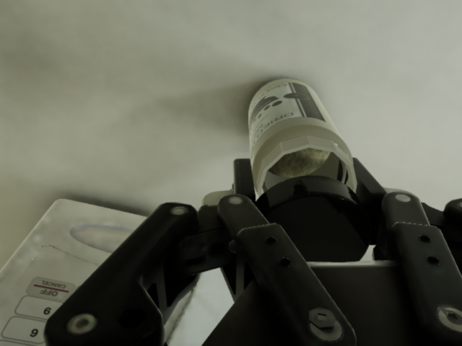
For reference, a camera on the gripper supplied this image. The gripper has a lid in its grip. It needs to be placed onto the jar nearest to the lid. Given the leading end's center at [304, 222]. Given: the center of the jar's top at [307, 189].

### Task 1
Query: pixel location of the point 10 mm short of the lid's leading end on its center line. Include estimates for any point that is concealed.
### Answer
[309, 240]
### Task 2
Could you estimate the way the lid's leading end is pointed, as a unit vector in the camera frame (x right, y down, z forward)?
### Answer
[-0.02, -0.54, 0.84]
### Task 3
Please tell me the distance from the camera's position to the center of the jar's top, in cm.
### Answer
15.3 cm
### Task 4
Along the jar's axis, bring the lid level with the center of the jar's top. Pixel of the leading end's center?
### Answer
[302, 213]
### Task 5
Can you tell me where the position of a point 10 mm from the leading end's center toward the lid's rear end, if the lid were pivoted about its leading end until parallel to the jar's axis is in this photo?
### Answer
[308, 238]
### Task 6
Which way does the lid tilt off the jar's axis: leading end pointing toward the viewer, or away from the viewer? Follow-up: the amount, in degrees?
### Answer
toward, 4°
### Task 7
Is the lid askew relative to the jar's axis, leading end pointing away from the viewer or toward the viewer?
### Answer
toward
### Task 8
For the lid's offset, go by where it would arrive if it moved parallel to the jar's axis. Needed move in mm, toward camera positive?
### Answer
10.4 mm
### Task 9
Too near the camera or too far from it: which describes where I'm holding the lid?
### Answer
Too far from it.
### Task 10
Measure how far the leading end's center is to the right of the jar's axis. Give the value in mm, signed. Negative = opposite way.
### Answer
-4.4
